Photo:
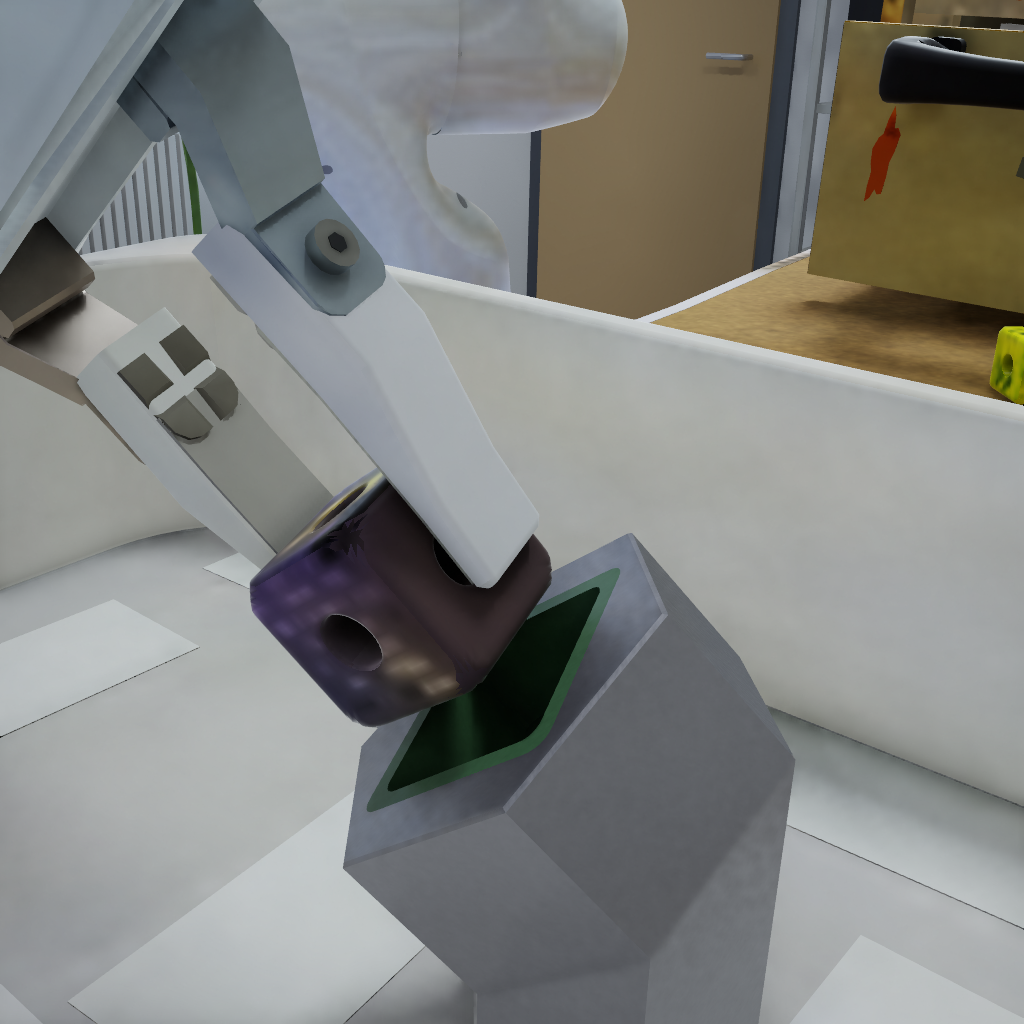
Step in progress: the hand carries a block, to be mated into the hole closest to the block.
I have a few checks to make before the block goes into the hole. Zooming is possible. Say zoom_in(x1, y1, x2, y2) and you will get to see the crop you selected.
zoom_in(150, 370, 640, 860)
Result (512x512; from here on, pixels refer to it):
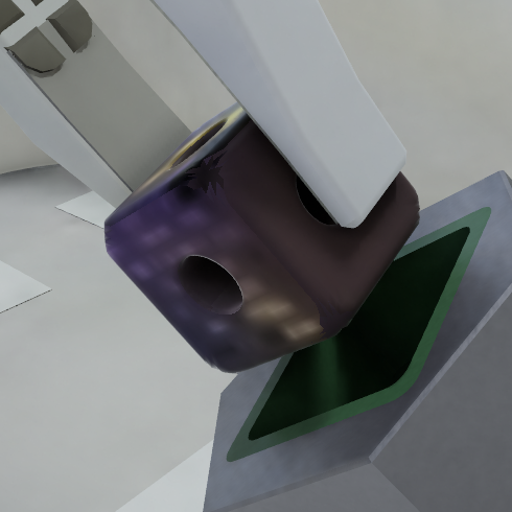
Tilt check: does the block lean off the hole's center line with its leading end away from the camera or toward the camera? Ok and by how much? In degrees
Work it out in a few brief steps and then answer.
Leading end at x=328, y=296
30 mm back along its center line: x=214, y=164
If it were straight, that would be at x=208, y=171
The difference has a component of 1.6 px away from the camera
At about 1.12 px/mm, that's 1.6 / 1.12 = 1.4 mm
Its rear end leans asin(1.4 / 30) = 3° that way, so its leading end points toward the camera
=> Toward, 3°
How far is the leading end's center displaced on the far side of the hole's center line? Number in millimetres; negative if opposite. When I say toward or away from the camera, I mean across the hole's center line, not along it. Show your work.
Leading end at x=328, y=296, hole at x=359, y=331
Gap along the axis ≈ 6.5 mm
Pushed straight in, it lands at x=353, y=322
Its miss has a component of 11.0 px away from the camera
Scale that way ≈ 2.07 px/mm
Offset = 11.0 / 2.07 = 5.3 mm
=> 5.3
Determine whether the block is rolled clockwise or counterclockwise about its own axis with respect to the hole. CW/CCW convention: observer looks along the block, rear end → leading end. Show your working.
Across its leading end, its midline runs from x=279, y=363 to x=372, y=236
Matched to the hole, that would run from x=285, y=361 to x=367, y=239
So it's rolled about 5° clockwise
=> Clockwise
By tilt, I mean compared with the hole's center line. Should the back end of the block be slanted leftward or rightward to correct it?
It should be slanted leftward.
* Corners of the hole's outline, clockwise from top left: x=327, y=292, x=474, y=221, x=401, y=382, x=242, y=444
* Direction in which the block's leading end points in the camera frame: [0.62, 0.76, 0.21]
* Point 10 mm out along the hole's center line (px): x=320, y=290
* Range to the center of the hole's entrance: 20.9 cm
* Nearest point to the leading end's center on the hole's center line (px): x=334, y=305
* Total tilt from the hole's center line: 4°
